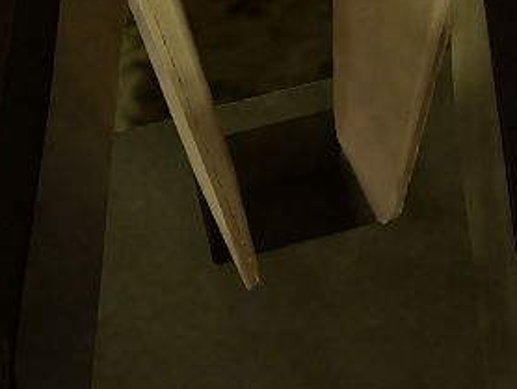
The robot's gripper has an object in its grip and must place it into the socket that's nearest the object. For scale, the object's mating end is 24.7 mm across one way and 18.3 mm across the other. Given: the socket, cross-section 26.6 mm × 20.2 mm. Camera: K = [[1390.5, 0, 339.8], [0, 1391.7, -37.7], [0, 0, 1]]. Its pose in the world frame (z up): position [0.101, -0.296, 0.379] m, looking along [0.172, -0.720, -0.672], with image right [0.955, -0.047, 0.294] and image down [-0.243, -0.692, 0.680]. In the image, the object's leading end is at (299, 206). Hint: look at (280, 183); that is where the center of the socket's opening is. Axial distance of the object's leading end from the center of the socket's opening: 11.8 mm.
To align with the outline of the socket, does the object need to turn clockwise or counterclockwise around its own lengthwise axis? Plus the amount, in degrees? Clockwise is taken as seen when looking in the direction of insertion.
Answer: clockwise, 11°
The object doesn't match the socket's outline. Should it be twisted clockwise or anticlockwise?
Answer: clockwise
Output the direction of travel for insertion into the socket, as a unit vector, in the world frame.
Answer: [0.04, -0.94, -0.35]
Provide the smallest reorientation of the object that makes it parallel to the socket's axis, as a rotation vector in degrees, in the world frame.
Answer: [-3, 0, -1]
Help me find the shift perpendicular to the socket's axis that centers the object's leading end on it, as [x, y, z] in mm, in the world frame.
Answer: [-1.2, 2.5, -6.9]
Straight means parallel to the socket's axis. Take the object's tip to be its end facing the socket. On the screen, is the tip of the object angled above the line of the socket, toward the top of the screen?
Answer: Yes
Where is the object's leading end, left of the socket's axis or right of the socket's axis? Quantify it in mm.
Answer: right, 3 mm
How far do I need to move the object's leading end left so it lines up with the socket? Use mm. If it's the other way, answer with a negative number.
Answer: +3
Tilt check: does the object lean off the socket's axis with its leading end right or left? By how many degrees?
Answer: 0°
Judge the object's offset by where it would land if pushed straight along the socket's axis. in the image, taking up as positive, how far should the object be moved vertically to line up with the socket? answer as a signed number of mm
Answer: +7 mm
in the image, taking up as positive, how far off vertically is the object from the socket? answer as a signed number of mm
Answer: -7 mm
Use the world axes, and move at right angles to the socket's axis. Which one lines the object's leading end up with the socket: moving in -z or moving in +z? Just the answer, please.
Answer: -z
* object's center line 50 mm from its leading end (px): (293, 131)
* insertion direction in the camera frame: [-0.02, 0.40, 0.92]
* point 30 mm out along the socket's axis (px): (275, 128)
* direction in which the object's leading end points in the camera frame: [-0.01, 0.34, 0.94]
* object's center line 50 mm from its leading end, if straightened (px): (295, 104)
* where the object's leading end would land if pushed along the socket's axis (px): (300, 224)
